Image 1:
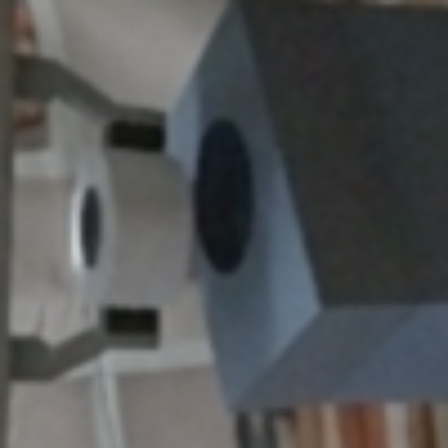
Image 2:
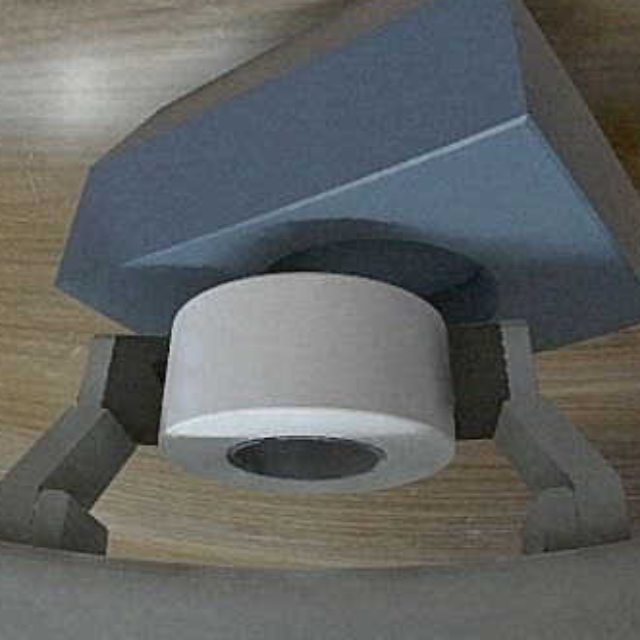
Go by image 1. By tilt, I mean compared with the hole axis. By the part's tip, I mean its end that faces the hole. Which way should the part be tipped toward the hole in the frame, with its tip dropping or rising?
rising
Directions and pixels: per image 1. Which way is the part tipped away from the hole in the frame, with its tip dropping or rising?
dropping
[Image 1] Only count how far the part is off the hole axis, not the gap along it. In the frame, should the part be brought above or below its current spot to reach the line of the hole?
Above
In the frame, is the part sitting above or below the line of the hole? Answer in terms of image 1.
Below
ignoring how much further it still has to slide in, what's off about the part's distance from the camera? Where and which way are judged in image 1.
it's too far
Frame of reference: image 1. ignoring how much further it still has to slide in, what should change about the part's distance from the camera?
make it closer
